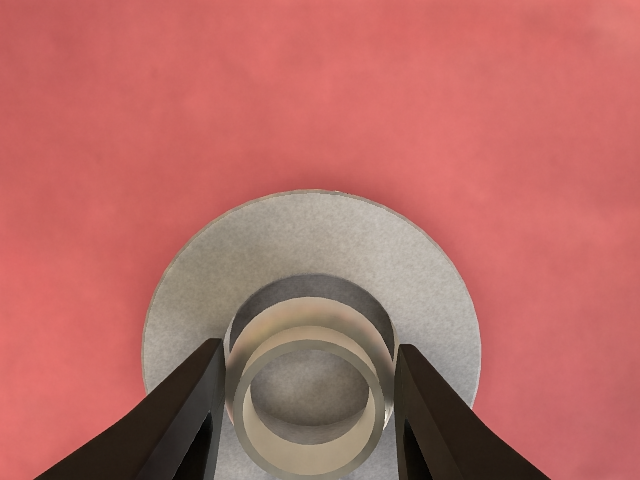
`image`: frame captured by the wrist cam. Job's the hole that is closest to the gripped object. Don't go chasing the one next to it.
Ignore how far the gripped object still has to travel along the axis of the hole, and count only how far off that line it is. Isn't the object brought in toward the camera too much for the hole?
No

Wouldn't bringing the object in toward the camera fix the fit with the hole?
Yes
